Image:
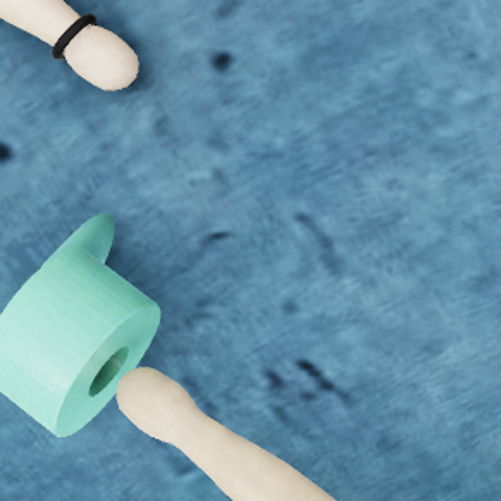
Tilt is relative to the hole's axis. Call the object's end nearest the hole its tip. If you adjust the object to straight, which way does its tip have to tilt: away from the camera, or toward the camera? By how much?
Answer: Toward the camera, 8 degrees
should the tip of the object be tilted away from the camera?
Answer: no
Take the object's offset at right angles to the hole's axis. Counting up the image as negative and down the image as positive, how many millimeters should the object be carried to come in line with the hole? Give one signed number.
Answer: +0.7 mm
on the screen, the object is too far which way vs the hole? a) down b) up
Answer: b
